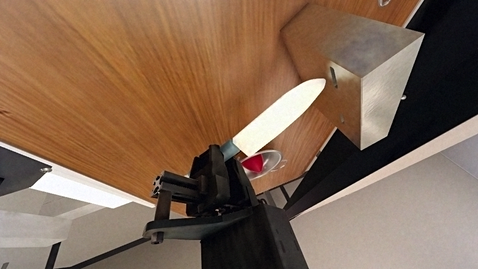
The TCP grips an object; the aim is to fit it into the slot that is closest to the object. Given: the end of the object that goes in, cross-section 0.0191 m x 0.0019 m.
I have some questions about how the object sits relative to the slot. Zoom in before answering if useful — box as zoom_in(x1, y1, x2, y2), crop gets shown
zoom_in(240, 30, 370, 160)
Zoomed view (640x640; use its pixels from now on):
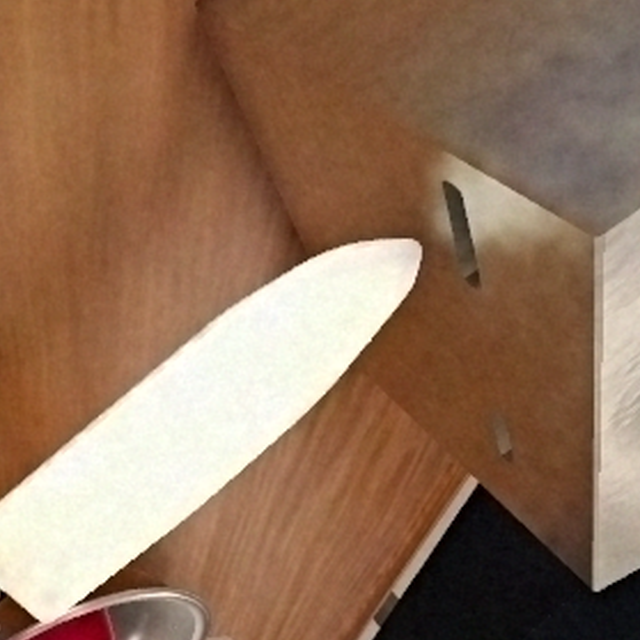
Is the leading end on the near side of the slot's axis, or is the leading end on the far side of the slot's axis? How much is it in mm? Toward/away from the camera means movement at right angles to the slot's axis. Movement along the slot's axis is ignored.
8 mm to the far side
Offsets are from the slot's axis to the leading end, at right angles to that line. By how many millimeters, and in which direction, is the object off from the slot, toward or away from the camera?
8 mm away from the camera
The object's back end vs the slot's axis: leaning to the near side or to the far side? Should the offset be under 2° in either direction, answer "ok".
ok
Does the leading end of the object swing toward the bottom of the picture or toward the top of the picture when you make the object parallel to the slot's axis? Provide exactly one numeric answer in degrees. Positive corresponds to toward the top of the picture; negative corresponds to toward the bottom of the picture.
0.1
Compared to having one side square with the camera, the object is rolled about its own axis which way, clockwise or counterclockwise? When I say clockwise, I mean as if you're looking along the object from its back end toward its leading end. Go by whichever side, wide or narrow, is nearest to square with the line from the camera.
clockwise
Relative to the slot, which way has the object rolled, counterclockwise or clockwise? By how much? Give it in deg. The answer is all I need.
21.4° counterclockwise
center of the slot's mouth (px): (463,239)
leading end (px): (419,246)
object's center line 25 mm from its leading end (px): (270,359)
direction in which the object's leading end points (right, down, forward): [0.75, -0.59, -0.31]
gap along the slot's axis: 2 mm
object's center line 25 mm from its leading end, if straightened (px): (270,360)
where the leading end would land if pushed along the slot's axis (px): (431,236)
